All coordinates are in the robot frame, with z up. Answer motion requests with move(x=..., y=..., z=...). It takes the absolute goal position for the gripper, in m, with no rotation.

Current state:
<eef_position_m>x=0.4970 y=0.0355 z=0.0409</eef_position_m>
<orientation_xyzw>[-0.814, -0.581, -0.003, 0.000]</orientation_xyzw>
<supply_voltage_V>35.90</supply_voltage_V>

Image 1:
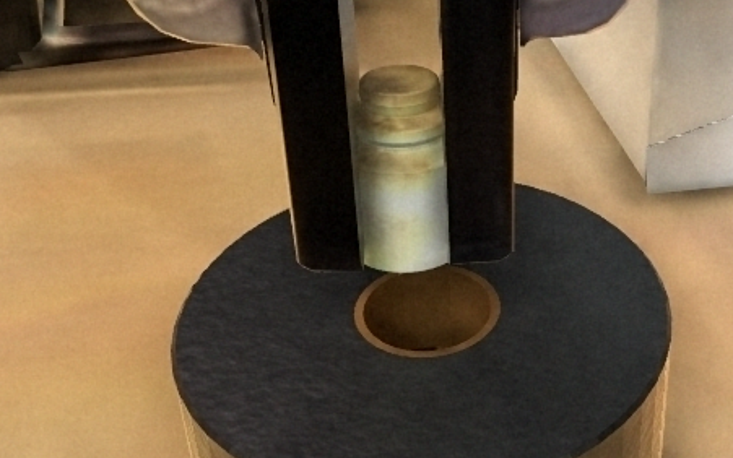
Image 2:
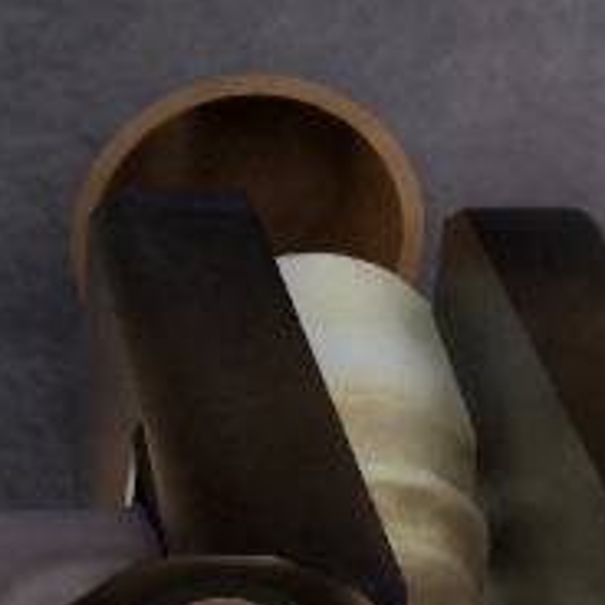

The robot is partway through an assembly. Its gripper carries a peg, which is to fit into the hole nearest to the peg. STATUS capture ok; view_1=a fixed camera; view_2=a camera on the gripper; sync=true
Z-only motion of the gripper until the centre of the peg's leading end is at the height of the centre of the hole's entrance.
move(x=0.4970, y=0.0355, z=0.0342)
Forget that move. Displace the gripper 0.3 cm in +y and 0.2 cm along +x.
move(x=0.4990, y=0.0385, z=0.0409)
